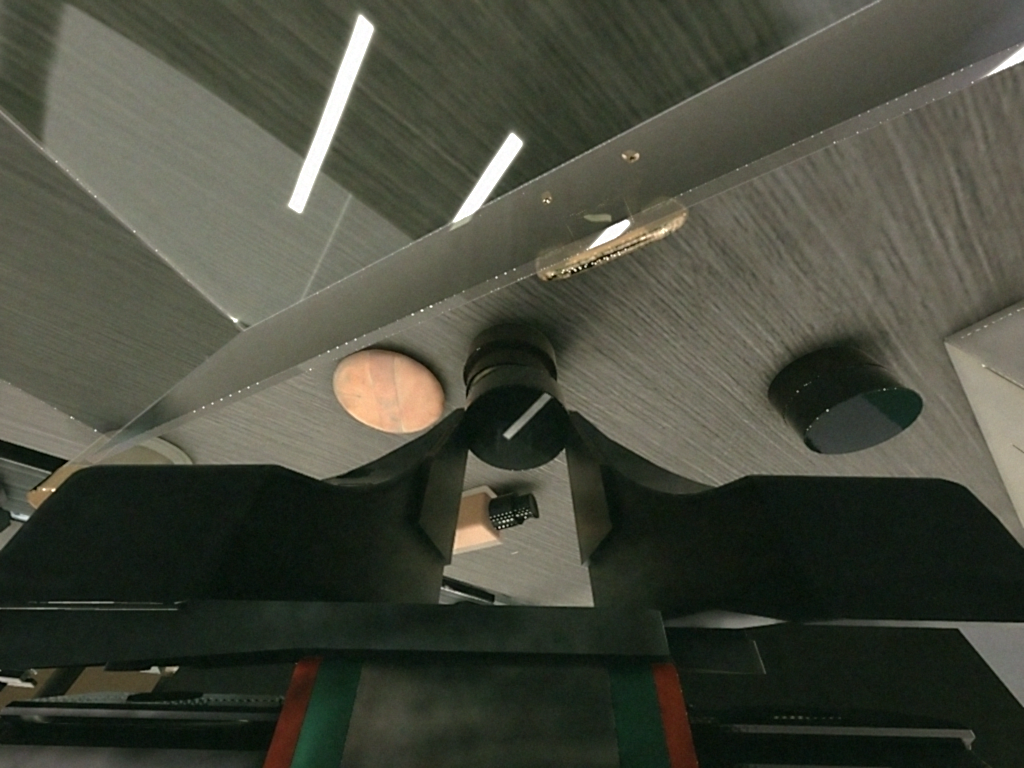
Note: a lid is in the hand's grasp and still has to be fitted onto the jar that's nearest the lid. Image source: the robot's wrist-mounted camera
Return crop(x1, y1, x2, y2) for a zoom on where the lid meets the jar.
crop(450, 290, 650, 490)
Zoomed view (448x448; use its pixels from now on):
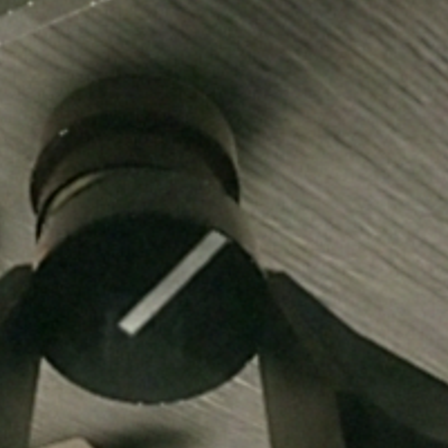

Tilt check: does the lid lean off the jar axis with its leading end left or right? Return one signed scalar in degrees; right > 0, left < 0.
-0.4

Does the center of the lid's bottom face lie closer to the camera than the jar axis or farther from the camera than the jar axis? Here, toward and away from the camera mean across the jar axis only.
Farther

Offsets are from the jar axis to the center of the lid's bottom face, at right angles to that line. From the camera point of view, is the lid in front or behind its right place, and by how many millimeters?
Behind, 2.8 mm

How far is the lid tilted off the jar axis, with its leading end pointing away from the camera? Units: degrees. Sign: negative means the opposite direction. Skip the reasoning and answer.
9.2

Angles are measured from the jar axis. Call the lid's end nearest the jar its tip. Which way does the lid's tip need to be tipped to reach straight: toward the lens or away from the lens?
Toward the lens, by 9.2°.
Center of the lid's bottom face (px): [148, 267]
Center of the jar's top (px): [132, 241]
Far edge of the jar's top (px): [131, 308]
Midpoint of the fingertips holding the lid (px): [148, 261]
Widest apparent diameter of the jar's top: 197 px
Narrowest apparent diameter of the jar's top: 145 px
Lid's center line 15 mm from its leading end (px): [148, 315]
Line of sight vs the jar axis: 42.6 degrees
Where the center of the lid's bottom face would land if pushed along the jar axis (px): [148, 251]
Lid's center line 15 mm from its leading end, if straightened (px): [147, 324]
